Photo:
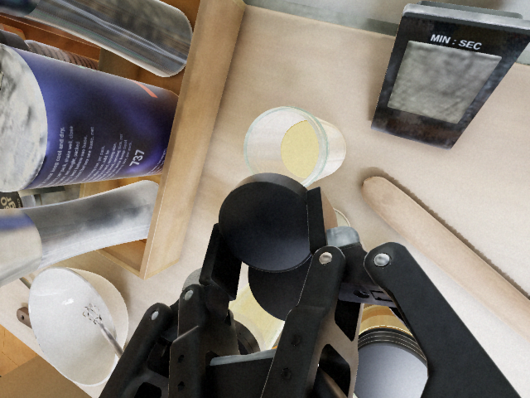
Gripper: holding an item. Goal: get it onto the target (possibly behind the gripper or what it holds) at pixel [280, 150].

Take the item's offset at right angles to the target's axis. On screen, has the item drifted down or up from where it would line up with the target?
Down

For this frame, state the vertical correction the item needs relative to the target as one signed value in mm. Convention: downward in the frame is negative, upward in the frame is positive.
+33.3 mm

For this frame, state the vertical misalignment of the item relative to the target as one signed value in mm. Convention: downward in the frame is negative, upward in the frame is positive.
-33.3 mm

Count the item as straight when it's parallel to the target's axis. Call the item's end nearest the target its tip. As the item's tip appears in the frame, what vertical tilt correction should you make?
Tip tilted down

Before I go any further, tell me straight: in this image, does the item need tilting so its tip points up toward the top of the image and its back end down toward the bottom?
No

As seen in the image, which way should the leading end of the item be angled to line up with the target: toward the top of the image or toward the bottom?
bottom

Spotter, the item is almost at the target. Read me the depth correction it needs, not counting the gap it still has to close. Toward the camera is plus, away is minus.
+11.3 mm
